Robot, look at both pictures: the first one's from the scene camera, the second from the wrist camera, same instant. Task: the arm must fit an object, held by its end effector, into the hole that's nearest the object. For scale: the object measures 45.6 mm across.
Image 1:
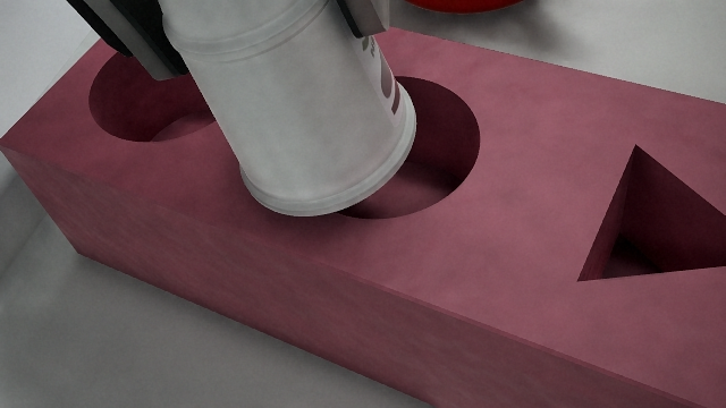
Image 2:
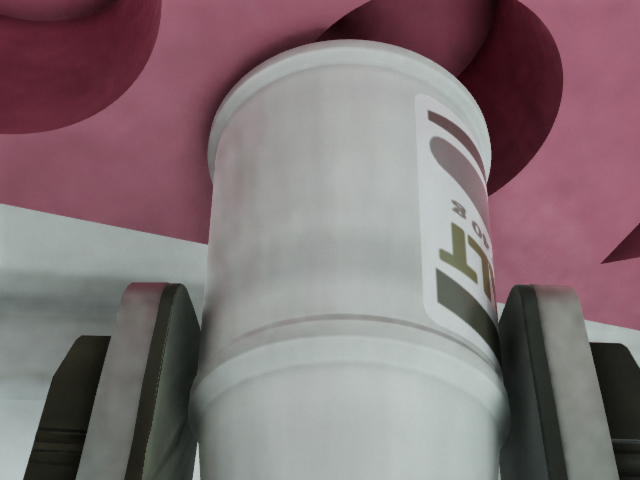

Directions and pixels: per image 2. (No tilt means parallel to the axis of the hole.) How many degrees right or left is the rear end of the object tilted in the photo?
9.9° left.
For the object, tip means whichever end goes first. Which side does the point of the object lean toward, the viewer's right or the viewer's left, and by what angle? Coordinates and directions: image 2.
The viewer's right, 9.9°
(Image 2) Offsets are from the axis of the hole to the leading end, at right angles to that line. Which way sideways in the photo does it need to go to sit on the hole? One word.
right
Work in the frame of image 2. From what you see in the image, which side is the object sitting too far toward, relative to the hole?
The left
